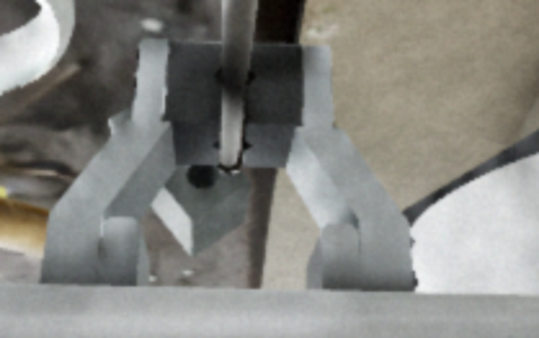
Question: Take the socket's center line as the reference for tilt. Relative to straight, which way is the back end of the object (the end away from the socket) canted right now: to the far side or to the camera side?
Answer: Camera side
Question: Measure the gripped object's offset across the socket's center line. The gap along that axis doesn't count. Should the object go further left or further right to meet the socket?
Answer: left
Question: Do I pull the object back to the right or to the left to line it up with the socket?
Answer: left
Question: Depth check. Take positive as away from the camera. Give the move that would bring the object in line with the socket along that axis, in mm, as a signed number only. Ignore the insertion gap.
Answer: -3.4
